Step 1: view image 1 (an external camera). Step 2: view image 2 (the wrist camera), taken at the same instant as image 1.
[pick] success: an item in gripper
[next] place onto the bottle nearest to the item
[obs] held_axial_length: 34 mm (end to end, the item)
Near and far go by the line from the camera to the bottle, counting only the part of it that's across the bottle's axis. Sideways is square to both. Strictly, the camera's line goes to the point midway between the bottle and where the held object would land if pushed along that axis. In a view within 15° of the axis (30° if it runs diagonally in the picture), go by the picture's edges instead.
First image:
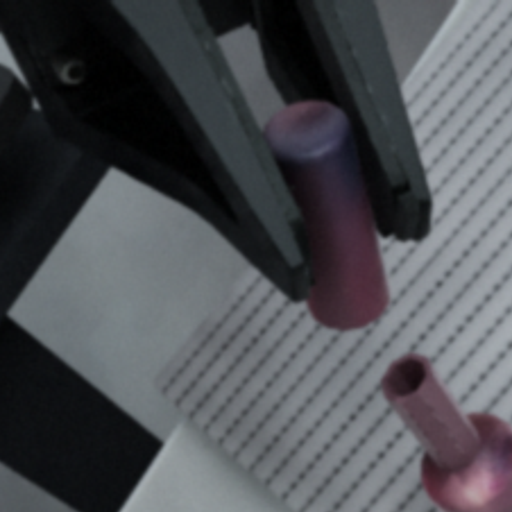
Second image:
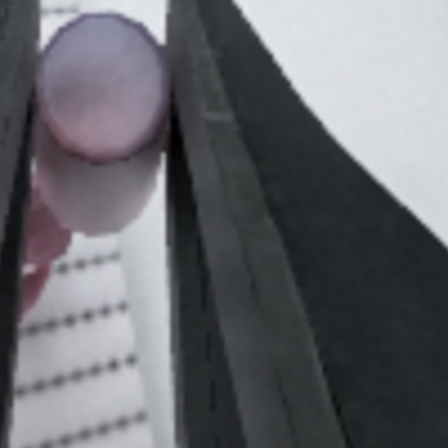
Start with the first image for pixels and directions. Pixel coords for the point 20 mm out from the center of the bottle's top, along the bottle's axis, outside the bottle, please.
[363, 317]

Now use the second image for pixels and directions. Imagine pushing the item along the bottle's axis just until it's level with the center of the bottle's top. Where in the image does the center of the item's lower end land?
[42, 199]

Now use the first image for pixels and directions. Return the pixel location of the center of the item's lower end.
[350, 301]

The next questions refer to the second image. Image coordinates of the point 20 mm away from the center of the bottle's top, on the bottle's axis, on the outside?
[77, 196]

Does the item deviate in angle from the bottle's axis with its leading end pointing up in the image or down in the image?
Down

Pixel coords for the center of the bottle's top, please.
[38, 219]

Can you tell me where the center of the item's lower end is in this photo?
[97, 164]

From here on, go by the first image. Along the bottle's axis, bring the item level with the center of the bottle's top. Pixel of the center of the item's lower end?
[410, 386]

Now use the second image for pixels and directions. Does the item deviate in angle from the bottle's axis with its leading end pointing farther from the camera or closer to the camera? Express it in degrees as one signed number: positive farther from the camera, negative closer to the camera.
14

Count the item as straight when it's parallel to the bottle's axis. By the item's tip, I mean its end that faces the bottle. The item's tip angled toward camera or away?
away

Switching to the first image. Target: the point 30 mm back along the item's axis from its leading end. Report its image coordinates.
[310, 149]

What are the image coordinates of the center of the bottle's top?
[406, 377]

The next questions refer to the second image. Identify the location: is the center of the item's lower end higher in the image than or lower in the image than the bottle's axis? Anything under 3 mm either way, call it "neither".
neither

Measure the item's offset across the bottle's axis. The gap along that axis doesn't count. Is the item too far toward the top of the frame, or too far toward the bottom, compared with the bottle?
Too far toward the top

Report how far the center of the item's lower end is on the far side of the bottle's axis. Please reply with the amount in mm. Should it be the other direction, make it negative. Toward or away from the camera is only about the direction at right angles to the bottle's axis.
1.6

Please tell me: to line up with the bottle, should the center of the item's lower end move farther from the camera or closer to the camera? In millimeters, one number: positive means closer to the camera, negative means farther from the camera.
1.6

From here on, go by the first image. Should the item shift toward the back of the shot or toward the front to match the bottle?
Toward the back
